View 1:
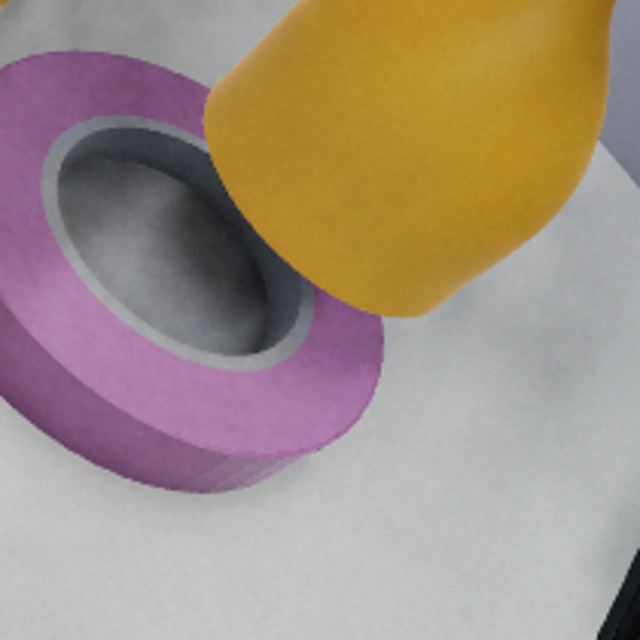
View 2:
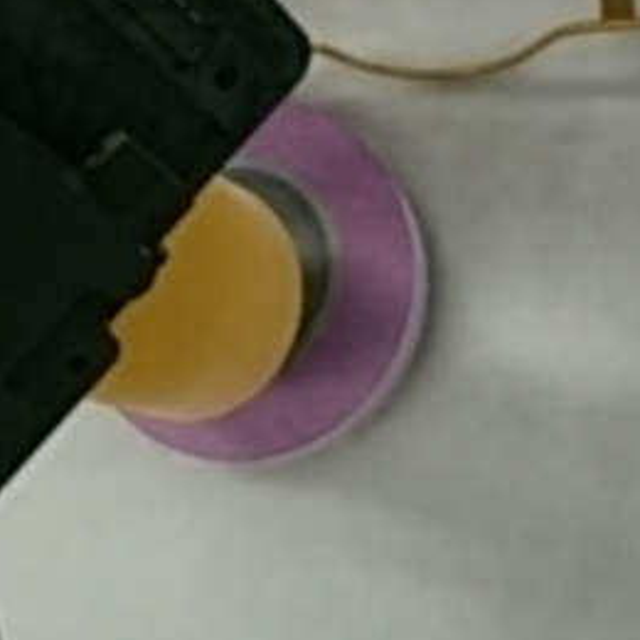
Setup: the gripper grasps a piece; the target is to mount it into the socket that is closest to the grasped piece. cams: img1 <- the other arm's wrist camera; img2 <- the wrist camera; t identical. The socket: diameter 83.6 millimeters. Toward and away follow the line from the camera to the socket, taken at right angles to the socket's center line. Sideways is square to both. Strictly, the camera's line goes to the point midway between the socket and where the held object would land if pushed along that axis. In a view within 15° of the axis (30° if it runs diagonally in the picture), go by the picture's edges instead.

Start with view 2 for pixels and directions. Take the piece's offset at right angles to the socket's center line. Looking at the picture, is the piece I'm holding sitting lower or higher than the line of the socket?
lower

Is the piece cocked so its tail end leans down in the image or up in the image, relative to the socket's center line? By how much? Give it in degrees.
0°

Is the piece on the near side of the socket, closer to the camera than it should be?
Yes

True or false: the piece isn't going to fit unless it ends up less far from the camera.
False

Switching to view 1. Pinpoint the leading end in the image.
(336, 186)

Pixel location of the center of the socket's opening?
(185, 235)

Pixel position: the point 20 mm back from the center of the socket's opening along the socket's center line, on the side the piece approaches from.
(215, 205)

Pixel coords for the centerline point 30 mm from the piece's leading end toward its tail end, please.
(395, 135)

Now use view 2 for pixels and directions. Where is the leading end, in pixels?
(187, 294)

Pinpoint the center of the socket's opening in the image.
(229, 264)

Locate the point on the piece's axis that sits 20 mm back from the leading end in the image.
(163, 284)

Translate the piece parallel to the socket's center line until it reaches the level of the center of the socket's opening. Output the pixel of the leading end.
(237, 313)

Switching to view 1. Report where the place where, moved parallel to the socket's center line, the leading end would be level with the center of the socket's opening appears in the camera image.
(241, 267)
